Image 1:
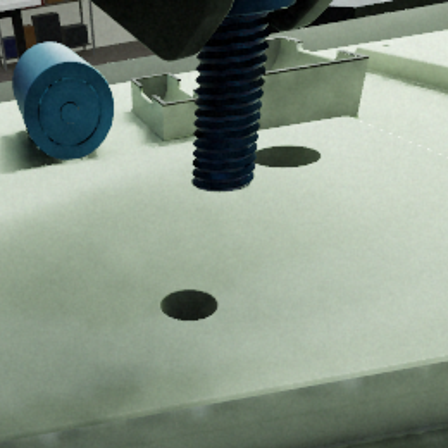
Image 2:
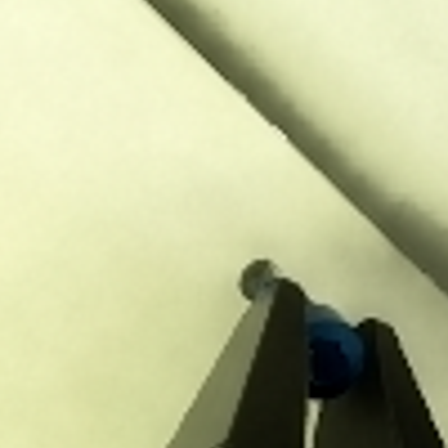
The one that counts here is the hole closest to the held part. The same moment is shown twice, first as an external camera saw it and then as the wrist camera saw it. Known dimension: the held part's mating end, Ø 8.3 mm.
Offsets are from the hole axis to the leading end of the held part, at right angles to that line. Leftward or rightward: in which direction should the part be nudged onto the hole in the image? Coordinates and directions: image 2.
Rightward

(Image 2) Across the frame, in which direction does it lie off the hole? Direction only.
left

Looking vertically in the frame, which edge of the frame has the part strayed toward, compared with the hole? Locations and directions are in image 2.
The top edge

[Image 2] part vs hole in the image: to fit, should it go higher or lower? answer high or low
low

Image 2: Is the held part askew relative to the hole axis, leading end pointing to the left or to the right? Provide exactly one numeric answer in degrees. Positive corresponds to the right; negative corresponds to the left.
1
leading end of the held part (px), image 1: [222, 182]
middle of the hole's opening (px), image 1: [188, 304]
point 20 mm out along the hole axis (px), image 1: [190, 184]
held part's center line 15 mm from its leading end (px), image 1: [231, 60]
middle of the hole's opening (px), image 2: [263, 282]
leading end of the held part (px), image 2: [278, 299]
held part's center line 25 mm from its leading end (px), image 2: [317, 353]
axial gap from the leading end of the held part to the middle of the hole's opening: 20.1 mm
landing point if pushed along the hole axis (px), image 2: [252, 264]
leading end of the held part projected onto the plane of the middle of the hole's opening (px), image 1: [215, 304]
